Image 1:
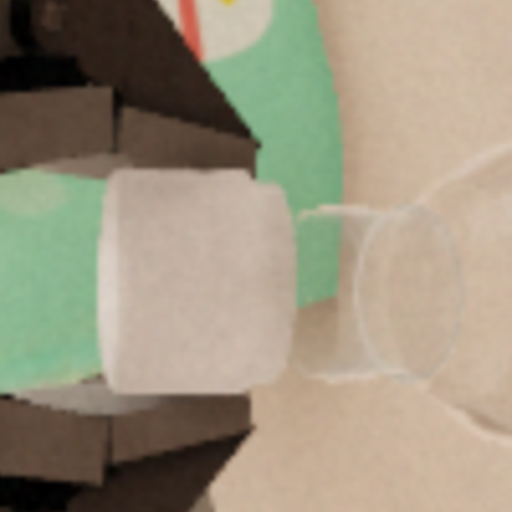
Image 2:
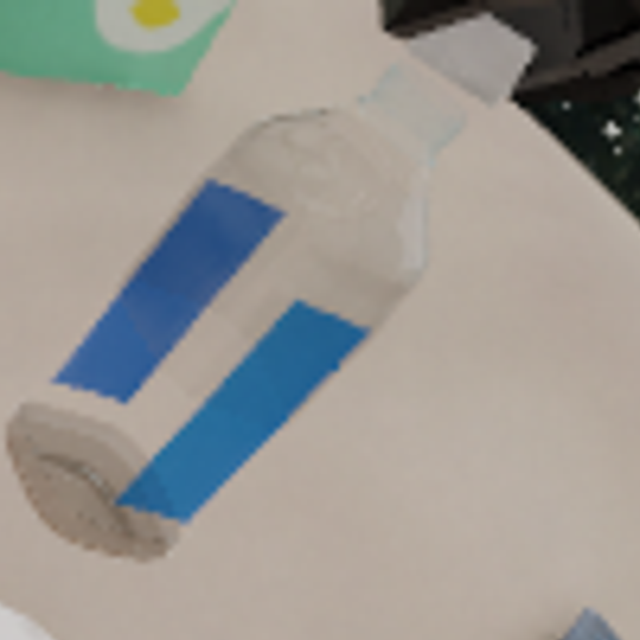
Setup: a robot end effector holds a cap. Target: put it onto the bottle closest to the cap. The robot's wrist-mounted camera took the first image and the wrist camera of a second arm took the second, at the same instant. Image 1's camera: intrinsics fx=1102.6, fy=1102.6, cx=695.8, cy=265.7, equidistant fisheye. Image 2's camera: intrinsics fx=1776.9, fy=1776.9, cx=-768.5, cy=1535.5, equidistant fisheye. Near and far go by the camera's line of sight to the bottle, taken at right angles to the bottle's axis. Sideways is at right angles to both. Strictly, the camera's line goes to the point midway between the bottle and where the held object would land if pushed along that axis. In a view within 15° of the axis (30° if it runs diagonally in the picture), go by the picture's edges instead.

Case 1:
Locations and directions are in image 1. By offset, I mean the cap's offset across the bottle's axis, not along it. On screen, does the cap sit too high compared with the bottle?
Yes
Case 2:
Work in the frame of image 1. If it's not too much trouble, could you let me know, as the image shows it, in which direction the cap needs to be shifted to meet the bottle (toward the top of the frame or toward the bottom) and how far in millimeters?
Toward the bottom of the frame, 1.6 mm
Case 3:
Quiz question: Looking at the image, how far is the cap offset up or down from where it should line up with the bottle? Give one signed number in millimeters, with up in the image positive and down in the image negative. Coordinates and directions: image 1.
+1.6 mm
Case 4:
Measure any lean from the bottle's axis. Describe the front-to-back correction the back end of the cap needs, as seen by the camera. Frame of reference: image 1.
Leaning toward the camera
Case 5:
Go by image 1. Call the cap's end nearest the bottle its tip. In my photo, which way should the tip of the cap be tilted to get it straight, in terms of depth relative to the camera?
Away from the camera
